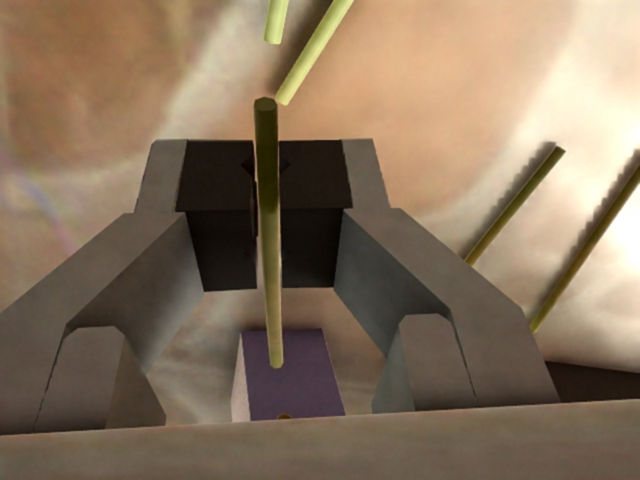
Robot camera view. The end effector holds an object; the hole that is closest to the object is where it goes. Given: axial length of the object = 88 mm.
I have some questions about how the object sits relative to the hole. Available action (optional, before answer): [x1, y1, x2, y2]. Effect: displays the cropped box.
[200, 290, 390, 480]
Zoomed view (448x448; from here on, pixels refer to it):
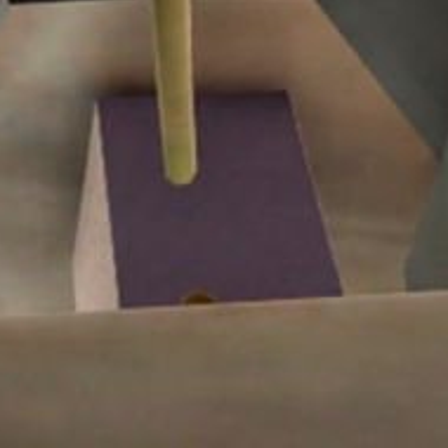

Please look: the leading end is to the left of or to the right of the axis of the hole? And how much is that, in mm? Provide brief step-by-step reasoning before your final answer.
Leading end at (180, 170), hole at (200, 308)
Gap along the axis ≈ 32.5 mm
Pushed straight in, it lands at (148, 310)
Its miss has a component of 49.1 px left
Scale that way ≈ 7.04 px/mm
Offset = 49.1 / 7.04 = 7.0 mm
Answer: Left, 7.0 mm

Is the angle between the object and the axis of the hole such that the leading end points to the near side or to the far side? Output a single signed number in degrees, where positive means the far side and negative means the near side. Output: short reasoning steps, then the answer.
Leading end at (180, 170)
30 mm back along its center line: (175, 47)
If it were straight, that would be at (220, 0)
The difference has a component of 49.6 px to the near side
At about 6.98 px/mm, that's 49.6 / 6.98 = 7.1 mm
Its tail end leans asin(7.1 / 30) = 14° that way, so its leading end points to the far side
Answer: +14

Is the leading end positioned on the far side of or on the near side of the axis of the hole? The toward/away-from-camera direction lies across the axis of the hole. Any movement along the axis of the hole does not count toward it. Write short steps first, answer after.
Leading end at (180, 170), hole at (200, 308)
Gap along the axis ≈ 32.5 mm
Pushed straight in, it lands at (148, 310)
Its miss has a component of 14.9 px to the near side
Scale that way ≈ 6.54 px/mm
Offset = 14.9 / 6.54 = 2.3 mm
Answer: Near side

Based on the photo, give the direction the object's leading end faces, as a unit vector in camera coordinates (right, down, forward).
[-0.05, 0.62, 0.78]

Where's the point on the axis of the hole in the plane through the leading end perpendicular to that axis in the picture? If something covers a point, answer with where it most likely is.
(239, 170)
